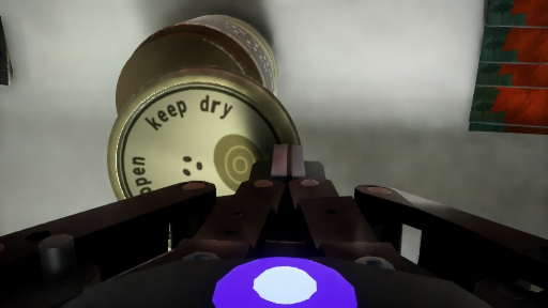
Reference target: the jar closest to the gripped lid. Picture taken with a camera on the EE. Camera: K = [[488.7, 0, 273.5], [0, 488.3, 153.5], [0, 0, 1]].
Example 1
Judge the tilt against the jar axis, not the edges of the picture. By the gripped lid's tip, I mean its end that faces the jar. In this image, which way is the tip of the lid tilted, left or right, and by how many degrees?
Left, 3 degrees

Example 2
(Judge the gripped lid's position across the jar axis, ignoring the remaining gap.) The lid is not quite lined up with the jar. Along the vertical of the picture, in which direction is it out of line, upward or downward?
Downward

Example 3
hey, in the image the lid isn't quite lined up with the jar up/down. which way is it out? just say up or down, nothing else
down

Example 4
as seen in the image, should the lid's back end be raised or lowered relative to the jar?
it should be lowered.

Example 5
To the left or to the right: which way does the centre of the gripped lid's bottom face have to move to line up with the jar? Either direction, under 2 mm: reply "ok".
left

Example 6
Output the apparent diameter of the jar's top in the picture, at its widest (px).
144

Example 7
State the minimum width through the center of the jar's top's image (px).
131

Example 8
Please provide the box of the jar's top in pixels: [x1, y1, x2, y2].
[116, 35, 253, 173]

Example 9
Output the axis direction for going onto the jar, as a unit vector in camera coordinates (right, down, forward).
[0.11, -0.34, 0.94]

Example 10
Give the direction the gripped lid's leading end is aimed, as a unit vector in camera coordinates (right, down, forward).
[0.05, -0.28, 0.96]

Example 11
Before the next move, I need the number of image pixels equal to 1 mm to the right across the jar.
2.1

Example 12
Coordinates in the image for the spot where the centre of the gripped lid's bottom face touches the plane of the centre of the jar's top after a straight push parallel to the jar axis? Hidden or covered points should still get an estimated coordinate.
(230, 126)
